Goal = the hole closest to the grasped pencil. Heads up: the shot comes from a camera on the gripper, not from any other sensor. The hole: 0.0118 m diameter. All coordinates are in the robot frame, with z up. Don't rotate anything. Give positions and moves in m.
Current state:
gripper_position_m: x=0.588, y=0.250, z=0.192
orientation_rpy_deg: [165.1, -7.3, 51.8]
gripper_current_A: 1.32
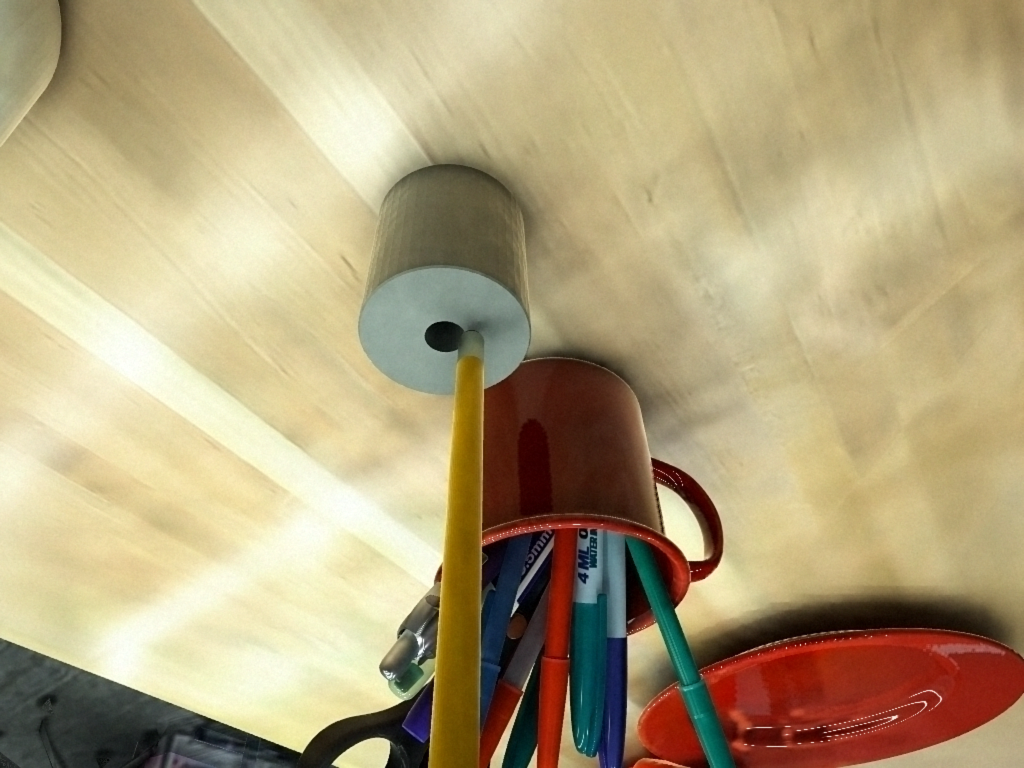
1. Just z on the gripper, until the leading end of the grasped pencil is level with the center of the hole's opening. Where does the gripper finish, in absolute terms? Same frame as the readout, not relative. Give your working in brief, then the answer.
Now at x=0.588, y=0.250, z=0.192
Move by x=0.000, y=0.000, z=-0.003
x: 0.588 + 0.000 = 0.588
y: 0.250 + 0.000 = 0.250
z: 0.192 - 0.003 = 0.189
Final answer: x=0.588, y=0.250, z=0.189
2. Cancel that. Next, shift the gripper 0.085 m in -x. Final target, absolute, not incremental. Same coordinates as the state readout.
x=0.503, y=0.250, z=0.192
